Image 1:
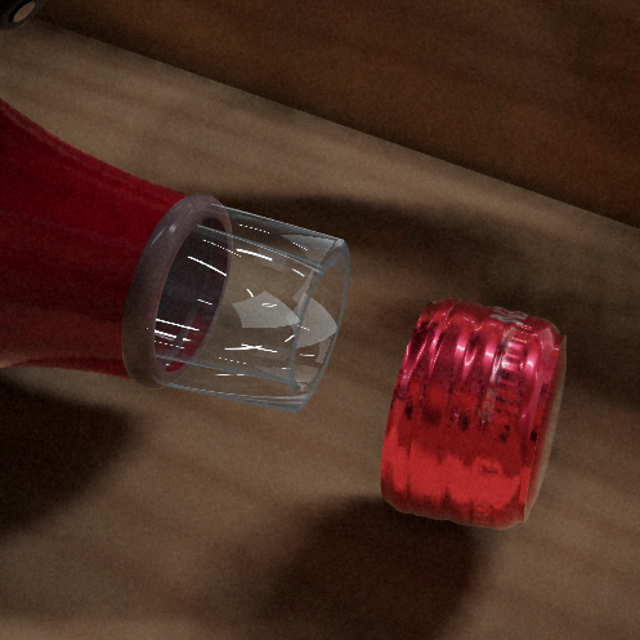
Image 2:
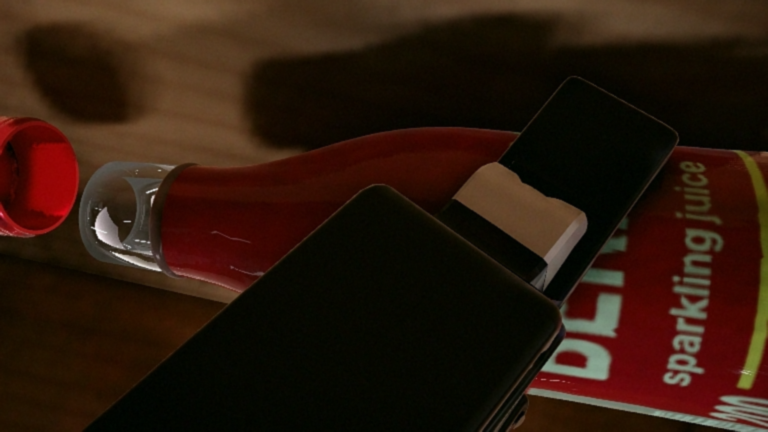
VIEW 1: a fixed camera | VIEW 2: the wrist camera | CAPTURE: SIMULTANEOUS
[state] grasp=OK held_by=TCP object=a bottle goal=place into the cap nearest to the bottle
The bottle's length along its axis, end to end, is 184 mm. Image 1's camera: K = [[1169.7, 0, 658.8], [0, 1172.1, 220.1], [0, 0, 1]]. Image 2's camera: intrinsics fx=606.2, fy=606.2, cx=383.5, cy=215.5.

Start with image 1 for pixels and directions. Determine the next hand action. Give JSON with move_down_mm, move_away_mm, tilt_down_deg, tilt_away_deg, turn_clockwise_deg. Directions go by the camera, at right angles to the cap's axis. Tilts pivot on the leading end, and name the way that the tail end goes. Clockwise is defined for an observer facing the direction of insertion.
{"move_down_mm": 7.1, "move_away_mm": -5.8, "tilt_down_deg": 2, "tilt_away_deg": 1, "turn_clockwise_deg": 0}
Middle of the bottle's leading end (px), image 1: [318, 325]
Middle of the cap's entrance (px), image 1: [412, 399]
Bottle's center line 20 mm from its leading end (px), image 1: [177, 290]
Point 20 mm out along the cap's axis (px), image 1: [264, 369]
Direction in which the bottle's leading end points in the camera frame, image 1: [0.97, 0.24, 0.00]
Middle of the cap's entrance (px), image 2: [39, 178]
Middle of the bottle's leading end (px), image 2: [114, 211]
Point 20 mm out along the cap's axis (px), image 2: [115, 183]
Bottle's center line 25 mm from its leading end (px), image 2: [209, 223]
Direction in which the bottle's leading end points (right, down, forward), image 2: [-0.97, -0.11, 0.21]
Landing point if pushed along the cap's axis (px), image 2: [56, 207]
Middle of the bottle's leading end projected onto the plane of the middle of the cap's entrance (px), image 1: [432, 349]
